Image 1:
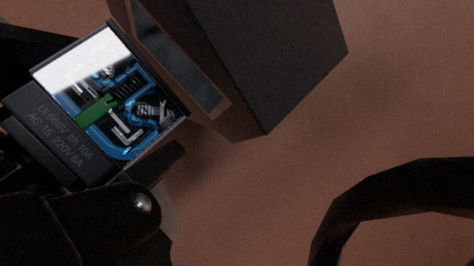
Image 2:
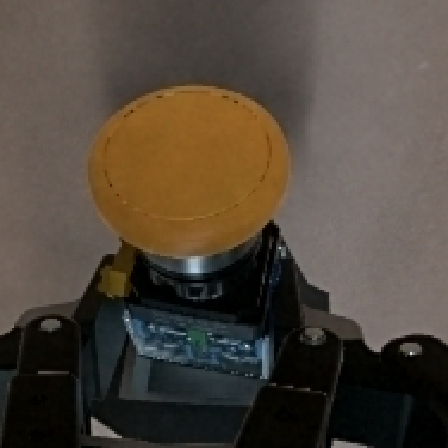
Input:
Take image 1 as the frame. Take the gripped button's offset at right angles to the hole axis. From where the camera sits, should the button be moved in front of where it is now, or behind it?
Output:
in front
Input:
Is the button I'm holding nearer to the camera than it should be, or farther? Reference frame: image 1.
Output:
It's farther than it should be.
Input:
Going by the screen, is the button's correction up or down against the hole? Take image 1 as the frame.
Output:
The correction is down on the screen.
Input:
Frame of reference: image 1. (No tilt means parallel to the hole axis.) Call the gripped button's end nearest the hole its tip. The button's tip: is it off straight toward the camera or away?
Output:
Away, by 8.1°.
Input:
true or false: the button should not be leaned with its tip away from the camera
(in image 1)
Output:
true
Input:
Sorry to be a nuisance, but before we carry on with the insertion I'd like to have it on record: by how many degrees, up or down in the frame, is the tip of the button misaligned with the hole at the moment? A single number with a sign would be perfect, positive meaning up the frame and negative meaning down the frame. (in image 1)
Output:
-2.3°
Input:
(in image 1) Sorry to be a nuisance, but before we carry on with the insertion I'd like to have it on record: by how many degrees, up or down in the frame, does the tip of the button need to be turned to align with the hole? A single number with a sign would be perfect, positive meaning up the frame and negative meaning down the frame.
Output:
+2.3°
